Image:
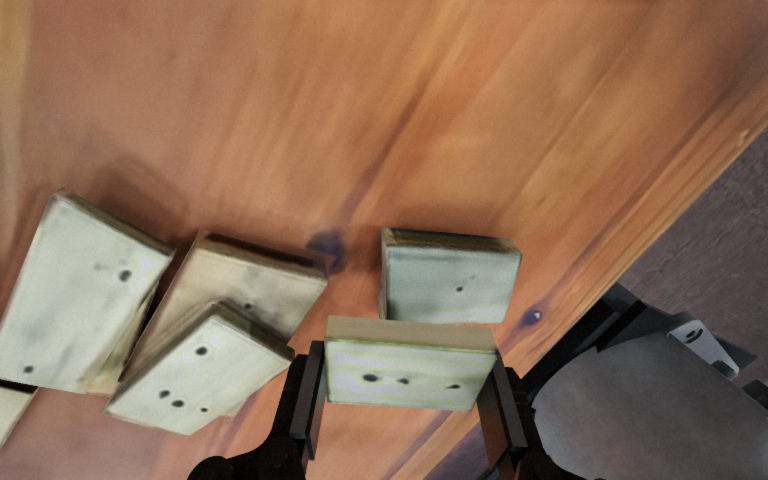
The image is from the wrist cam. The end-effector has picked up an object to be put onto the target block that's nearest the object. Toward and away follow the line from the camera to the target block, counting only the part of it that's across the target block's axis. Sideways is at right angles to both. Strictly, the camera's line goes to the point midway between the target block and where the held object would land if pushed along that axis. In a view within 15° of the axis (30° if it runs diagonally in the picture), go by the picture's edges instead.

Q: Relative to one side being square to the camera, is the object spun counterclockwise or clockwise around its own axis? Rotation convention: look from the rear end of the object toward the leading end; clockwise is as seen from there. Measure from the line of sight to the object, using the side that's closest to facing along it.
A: Clockwise
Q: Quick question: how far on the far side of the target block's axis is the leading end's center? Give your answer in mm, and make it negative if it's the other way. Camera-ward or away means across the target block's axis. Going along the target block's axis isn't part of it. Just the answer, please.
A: 0.8
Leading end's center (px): (403, 355)
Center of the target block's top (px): (452, 289)
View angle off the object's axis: 57 degrees
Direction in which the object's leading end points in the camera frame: [0.03, -0.61, 0.80]
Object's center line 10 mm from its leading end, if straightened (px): (409, 375)
